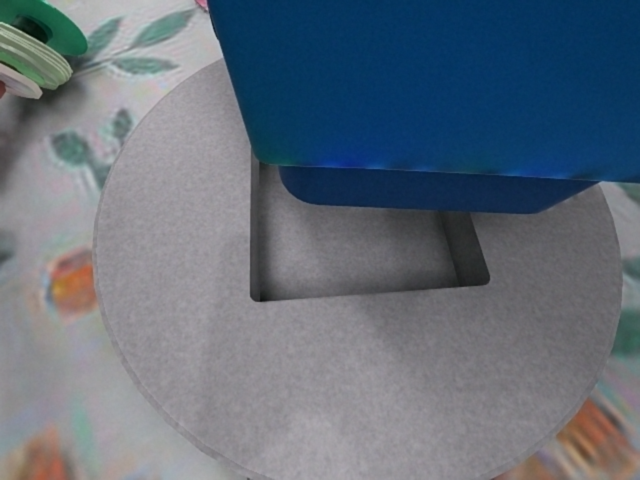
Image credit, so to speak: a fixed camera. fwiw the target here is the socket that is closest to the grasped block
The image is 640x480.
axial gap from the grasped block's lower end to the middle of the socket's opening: 27.5 mm

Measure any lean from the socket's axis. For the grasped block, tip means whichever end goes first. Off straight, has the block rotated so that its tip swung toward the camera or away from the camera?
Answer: Away from the camera

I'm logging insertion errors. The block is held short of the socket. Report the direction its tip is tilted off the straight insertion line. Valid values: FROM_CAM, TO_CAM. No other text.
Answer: FROM_CAM
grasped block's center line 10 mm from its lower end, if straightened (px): (430, 44)
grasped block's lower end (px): (415, 88)
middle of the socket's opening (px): (357, 189)
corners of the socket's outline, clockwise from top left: (250, 115), (435, 107), (492, 284), (249, 303)

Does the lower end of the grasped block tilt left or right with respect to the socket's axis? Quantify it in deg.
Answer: 3.2° left

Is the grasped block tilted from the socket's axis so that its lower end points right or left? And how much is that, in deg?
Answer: 3.2° left
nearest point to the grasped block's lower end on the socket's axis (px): (373, 116)

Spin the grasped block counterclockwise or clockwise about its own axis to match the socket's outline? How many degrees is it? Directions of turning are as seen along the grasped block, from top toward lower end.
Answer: 6.7° counterclockwise

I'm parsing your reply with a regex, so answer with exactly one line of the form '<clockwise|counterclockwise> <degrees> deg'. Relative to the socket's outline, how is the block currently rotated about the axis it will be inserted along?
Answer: clockwise 6.7 deg
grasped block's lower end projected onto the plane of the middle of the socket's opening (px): (389, 165)
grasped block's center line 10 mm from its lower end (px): (431, 51)
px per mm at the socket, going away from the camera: 2.9

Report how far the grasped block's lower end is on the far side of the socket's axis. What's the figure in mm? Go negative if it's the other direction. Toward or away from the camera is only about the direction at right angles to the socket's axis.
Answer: 11.3

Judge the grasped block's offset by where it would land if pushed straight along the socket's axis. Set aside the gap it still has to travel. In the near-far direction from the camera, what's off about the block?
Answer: It's too far from the camera.
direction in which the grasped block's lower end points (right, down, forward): [-0.03, 0.27, 0.96]
